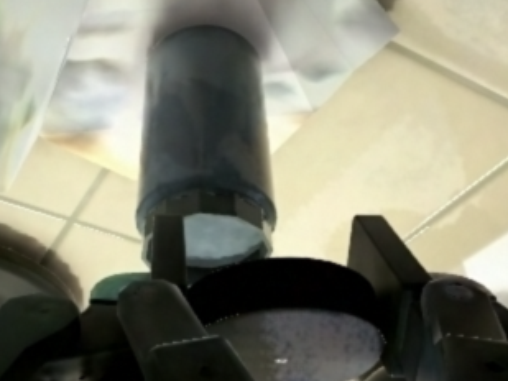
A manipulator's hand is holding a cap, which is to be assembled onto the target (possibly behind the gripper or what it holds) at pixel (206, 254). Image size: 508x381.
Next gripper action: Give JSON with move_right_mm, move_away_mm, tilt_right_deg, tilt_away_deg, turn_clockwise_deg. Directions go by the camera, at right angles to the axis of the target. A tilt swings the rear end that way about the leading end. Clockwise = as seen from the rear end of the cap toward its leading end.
{"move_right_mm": -16.7, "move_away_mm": 27.3, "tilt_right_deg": -1, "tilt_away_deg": -3, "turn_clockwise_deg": 0}
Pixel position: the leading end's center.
(275, 308)
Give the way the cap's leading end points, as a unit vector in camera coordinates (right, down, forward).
[-0.01, -0.80, 0.60]
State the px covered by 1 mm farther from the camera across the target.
2.0
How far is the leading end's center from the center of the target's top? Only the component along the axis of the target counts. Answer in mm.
35.0 mm
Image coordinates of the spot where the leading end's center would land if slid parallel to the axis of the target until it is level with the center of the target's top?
(264, 190)
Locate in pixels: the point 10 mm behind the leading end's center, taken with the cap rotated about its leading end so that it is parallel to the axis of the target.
(279, 348)
